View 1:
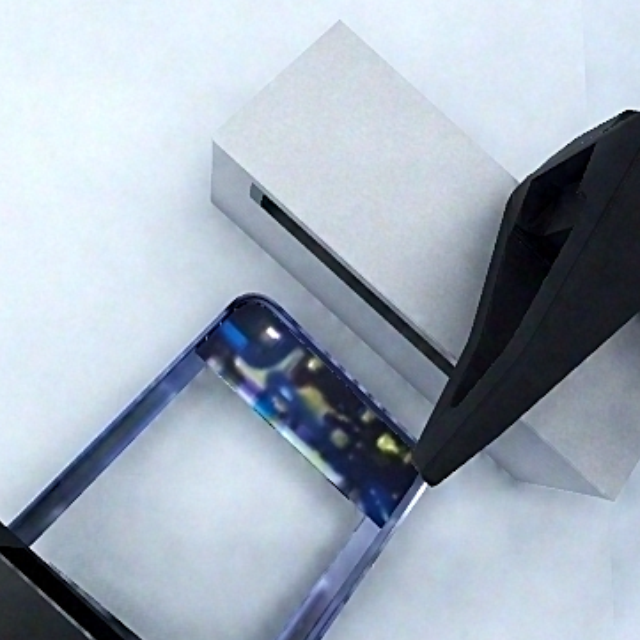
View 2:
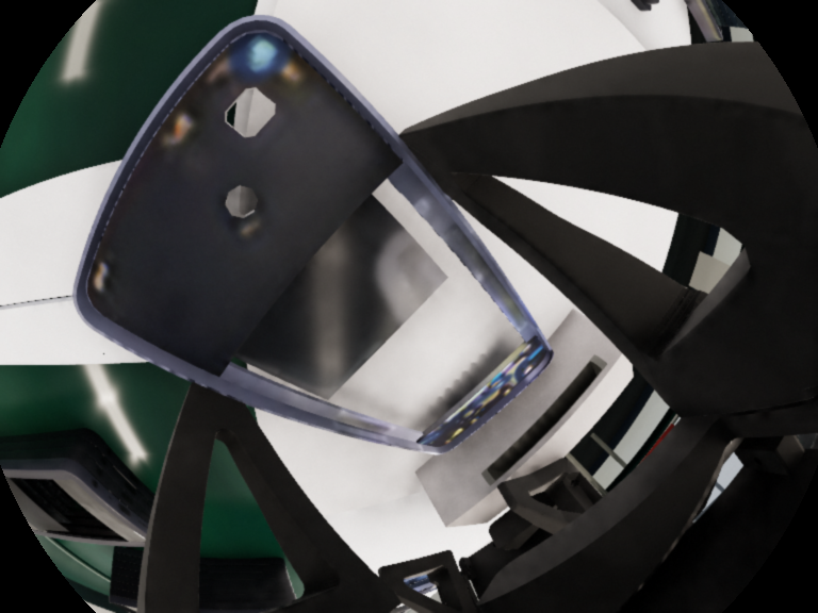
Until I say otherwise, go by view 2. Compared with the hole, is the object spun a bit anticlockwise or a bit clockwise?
clockwise
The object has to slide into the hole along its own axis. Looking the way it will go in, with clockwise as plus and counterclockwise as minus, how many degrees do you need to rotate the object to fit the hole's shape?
-5°
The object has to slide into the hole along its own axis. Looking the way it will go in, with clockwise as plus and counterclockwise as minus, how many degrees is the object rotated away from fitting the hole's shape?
+5°
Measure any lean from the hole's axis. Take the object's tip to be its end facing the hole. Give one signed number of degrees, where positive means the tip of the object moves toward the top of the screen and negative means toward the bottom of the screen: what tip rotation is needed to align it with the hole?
-4
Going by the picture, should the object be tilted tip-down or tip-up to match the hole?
tip-down
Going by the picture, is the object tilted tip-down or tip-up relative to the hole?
tip-up
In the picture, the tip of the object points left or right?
left
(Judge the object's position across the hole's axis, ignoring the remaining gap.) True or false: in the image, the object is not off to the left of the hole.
False
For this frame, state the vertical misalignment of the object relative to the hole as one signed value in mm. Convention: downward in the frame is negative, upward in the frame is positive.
+12.1 mm
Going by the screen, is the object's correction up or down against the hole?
The correction is down on the screen.
